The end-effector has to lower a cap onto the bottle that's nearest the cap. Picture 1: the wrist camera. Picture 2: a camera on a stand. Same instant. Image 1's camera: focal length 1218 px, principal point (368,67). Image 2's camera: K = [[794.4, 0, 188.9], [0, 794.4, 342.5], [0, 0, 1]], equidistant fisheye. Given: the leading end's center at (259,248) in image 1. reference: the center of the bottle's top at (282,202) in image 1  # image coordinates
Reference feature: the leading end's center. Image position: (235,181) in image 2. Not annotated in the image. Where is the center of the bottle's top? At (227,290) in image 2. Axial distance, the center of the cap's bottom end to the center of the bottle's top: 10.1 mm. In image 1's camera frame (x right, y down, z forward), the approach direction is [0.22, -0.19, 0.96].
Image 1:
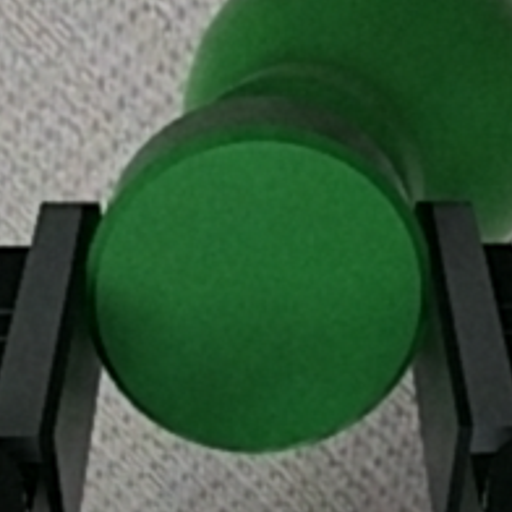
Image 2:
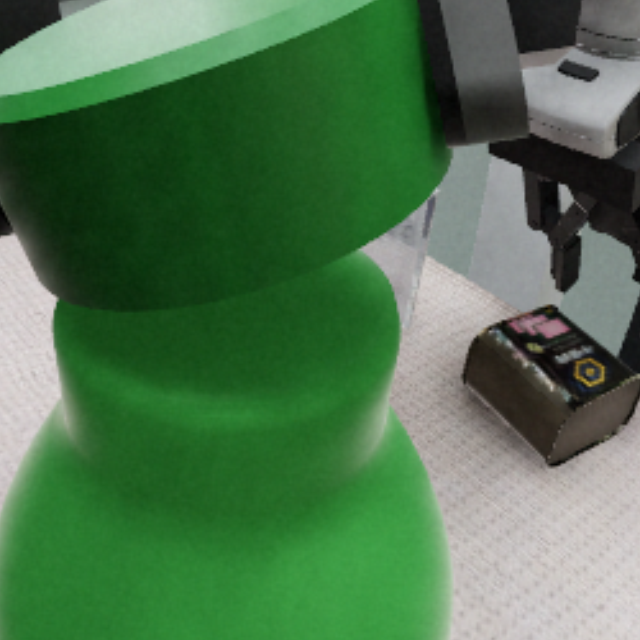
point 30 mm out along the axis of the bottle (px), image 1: (204,281)
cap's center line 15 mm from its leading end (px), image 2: (182,29)
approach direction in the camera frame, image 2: [0.01, 0.79, 0.61]
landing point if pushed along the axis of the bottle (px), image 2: (233,273)
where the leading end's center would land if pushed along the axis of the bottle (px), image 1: (282,223)
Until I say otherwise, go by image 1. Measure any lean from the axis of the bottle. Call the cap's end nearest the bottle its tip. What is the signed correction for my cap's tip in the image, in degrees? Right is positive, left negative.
18.2°
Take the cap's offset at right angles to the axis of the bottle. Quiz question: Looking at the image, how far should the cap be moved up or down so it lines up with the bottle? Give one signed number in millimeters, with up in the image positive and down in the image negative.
+3.0 mm
